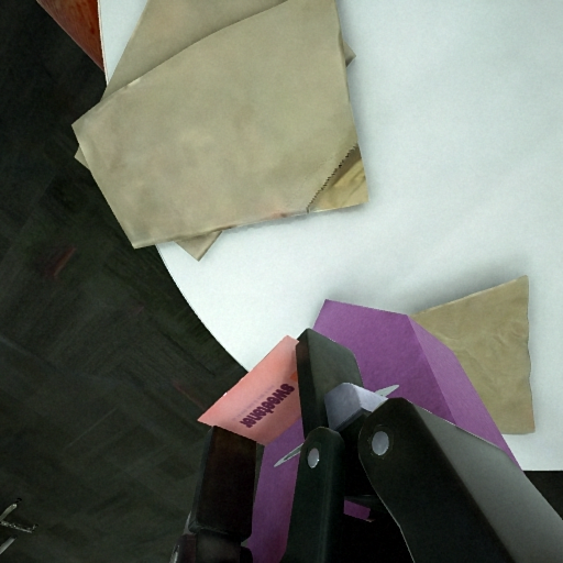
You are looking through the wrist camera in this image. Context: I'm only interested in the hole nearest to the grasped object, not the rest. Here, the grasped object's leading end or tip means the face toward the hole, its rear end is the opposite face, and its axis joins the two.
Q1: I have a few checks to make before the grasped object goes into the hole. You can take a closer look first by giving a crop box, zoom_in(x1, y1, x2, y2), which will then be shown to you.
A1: zoom_in(220, 290, 470, 540)
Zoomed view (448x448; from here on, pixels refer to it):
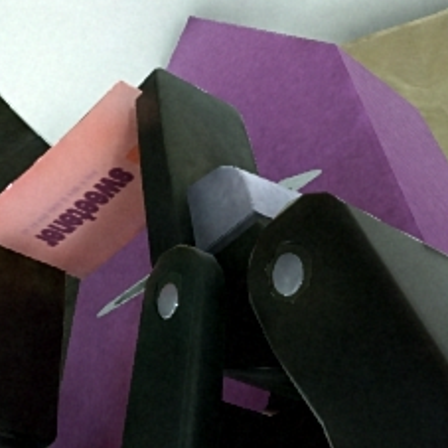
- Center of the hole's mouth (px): (193, 252)
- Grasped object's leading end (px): (155, 221)
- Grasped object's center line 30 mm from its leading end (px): (43, 172)
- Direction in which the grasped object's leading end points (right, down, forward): [0.82, 0.48, 0.31]
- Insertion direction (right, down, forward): [0.79, 0.58, 0.19]
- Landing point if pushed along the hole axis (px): (204, 253)
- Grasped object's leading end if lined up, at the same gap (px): (145, 221)
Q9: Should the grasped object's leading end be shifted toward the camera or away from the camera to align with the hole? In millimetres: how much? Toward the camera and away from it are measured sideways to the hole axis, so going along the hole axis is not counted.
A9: Away, 4 mm
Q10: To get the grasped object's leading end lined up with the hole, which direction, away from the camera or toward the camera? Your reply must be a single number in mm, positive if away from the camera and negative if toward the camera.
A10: +4
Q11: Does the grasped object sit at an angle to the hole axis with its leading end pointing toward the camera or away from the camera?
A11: Away
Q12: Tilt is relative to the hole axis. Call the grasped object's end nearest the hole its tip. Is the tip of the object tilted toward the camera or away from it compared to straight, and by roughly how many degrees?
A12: Away from the camera, 5°
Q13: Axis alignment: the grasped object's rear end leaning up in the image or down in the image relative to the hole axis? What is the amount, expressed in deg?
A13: Down, 8°
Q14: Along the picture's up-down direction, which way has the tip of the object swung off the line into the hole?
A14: Upward
